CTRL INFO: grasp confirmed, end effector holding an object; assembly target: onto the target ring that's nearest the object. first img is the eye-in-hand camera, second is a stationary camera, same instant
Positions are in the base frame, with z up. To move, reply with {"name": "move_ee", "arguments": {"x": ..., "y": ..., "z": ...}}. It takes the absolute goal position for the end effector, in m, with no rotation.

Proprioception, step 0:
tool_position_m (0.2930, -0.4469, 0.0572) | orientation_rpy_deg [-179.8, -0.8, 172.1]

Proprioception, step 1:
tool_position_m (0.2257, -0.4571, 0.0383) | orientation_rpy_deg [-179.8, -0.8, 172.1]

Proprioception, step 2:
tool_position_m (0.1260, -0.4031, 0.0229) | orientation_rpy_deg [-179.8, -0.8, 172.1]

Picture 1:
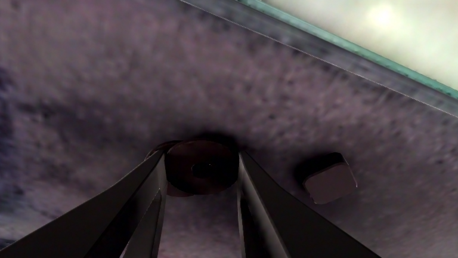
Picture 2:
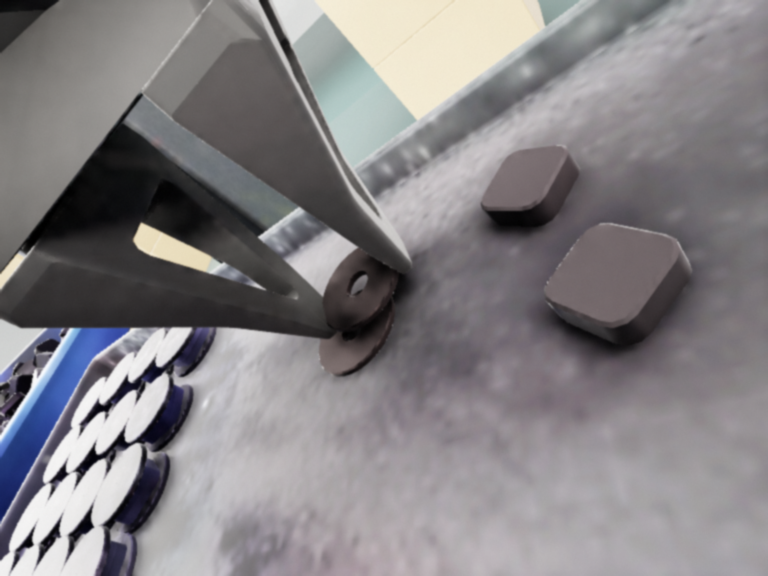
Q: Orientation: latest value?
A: [-179.8, -0.8, 172.1]
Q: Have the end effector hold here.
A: {"name": "move_ee", "arguments": {"x": 0.1260, "y": -0.4031, "z": 0.0229}}
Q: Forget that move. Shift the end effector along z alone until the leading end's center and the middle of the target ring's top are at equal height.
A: {"name": "move_ee", "arguments": {"x": 0.1260, "y": -0.4031, "z": 0.0186}}
